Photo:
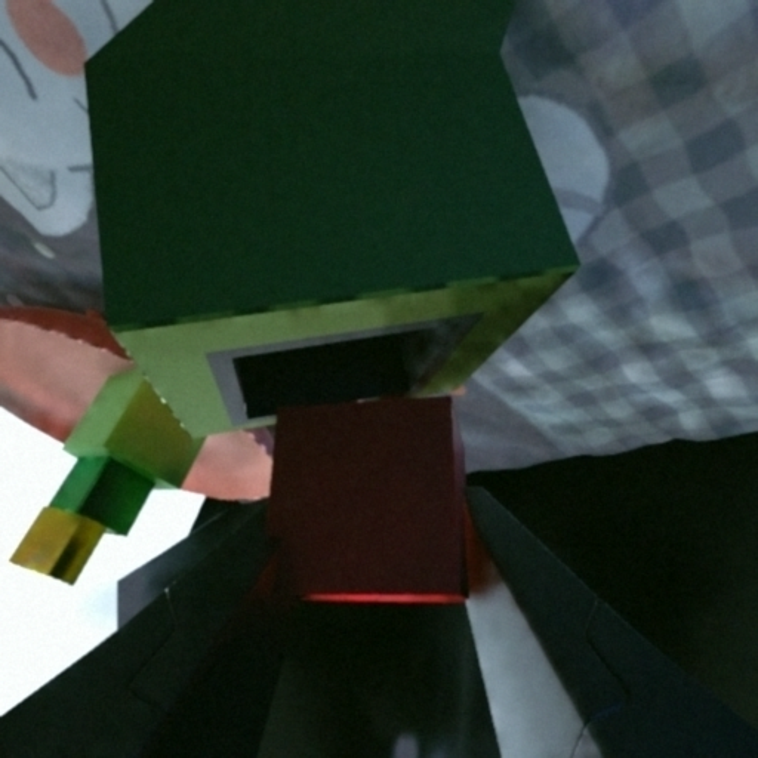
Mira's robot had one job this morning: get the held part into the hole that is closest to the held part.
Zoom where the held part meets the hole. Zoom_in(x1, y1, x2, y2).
zoom_in(120, 298, 580, 758)
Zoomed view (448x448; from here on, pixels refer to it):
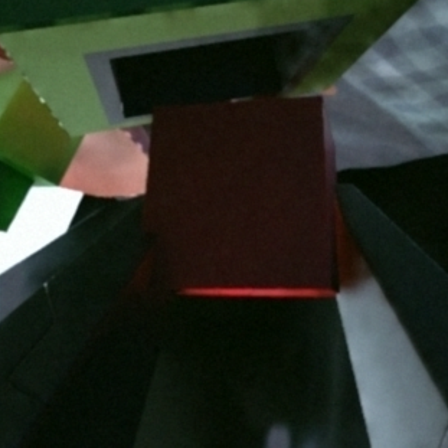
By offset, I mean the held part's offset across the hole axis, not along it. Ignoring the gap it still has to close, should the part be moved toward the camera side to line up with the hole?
Yes
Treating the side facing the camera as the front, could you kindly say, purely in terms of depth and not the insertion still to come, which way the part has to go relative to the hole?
Toward the front
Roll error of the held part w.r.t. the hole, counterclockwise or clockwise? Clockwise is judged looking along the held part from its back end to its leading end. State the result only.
counterclockwise
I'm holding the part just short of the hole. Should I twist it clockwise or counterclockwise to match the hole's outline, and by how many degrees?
Clockwise, 22 degrees.
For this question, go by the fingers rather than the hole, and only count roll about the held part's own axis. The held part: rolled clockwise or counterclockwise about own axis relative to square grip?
counterclockwise
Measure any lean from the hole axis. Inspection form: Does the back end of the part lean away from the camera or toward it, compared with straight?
The back end leans 8° toward the camera.
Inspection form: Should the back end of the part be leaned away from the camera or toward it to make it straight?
The back end should be leaned 8° away from the camera.
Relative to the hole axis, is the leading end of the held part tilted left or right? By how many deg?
right, 14 degrees
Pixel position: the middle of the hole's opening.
(214, 78)
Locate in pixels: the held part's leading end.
(253, 128)
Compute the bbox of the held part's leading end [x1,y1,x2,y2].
[152, 94, 335, 153]
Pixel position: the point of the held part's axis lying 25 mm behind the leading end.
(251, 263)
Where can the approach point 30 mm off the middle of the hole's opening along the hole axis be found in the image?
(253, 257)
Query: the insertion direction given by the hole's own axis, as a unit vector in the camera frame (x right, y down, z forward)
[-0.23, -0.93, 0.28]
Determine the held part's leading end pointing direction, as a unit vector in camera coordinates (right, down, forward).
[0.01, -0.91, 0.41]
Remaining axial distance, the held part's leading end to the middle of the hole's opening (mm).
7.3 mm
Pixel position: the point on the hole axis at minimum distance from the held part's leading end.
(223, 118)
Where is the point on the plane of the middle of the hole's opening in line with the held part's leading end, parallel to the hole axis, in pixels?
(245, 94)
